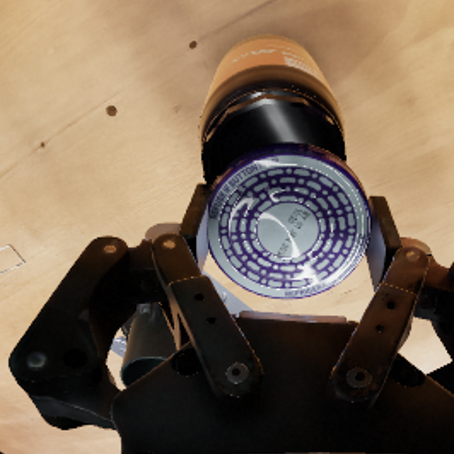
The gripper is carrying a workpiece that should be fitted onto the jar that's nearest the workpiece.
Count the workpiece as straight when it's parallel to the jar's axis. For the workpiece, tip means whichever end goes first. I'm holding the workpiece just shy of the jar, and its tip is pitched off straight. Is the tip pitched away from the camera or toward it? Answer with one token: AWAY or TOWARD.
AWAY

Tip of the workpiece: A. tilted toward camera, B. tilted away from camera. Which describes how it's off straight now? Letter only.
B

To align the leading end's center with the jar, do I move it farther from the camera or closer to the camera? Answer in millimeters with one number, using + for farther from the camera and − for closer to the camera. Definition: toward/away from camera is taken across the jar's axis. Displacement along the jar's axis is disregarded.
-18.7
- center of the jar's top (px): [274, 168]
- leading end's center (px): [287, 221]
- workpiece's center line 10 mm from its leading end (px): [288, 232]
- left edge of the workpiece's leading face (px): [206, 228]
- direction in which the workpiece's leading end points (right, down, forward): [0.01, -0.24, 0.97]
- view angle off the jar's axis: 27°
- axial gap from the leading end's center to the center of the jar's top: 12.3 mm
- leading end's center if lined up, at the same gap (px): [276, 182]
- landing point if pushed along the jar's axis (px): [285, 205]
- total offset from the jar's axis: 18.9 mm
